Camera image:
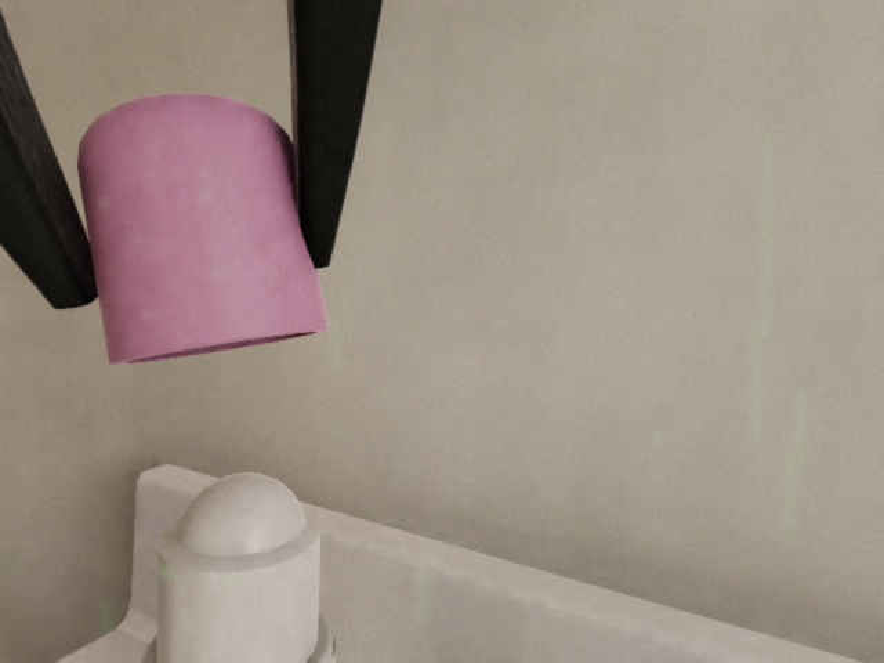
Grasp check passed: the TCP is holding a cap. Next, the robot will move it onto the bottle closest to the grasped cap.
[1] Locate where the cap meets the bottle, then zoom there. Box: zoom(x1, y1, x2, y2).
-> zoom(0, 133, 530, 663)
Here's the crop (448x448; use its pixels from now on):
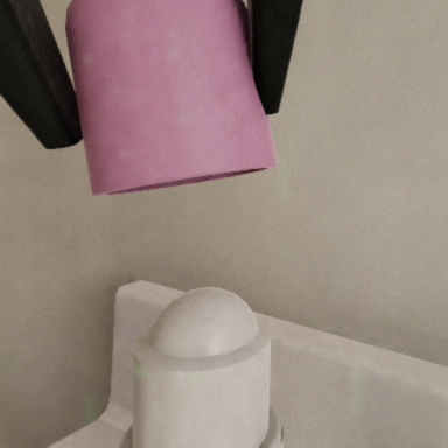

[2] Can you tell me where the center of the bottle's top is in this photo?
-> x=205, y=291

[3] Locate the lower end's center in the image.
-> x=191, y=181

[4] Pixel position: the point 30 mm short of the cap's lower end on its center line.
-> x=167, y=42

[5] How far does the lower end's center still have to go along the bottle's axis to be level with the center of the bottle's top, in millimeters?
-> 26.7 mm

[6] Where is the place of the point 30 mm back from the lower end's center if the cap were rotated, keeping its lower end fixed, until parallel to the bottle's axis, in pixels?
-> x=192, y=37

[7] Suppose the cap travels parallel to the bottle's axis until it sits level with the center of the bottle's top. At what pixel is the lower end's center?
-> x=190, y=302

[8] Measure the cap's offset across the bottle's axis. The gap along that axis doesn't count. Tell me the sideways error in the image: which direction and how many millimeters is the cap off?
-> Left, 3.2 mm

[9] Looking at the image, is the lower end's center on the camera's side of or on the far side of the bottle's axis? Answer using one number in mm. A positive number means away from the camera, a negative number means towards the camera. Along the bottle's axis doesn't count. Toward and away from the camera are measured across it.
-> -6.2

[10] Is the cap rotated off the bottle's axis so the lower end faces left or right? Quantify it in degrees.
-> right, 10°

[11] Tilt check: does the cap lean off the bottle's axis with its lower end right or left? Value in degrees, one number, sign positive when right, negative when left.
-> 10

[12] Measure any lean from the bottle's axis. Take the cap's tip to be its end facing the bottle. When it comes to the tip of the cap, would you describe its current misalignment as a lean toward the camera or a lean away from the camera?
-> Toward

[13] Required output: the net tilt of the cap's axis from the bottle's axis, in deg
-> 14°
